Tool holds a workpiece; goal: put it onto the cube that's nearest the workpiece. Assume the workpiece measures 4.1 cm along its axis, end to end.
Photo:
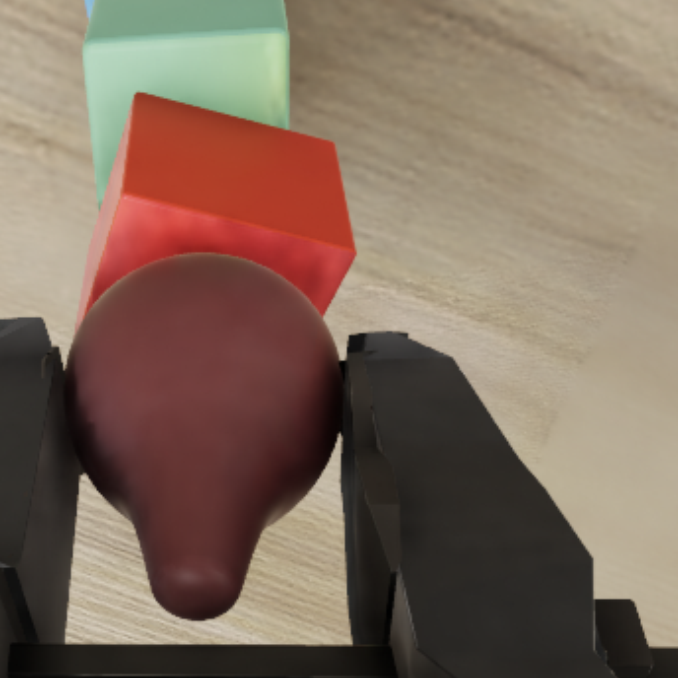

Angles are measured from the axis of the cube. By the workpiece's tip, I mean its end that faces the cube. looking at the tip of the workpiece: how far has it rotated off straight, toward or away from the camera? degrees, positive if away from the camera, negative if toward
+3°
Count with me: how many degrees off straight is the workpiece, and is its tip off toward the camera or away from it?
3 degrees, away from the camera.
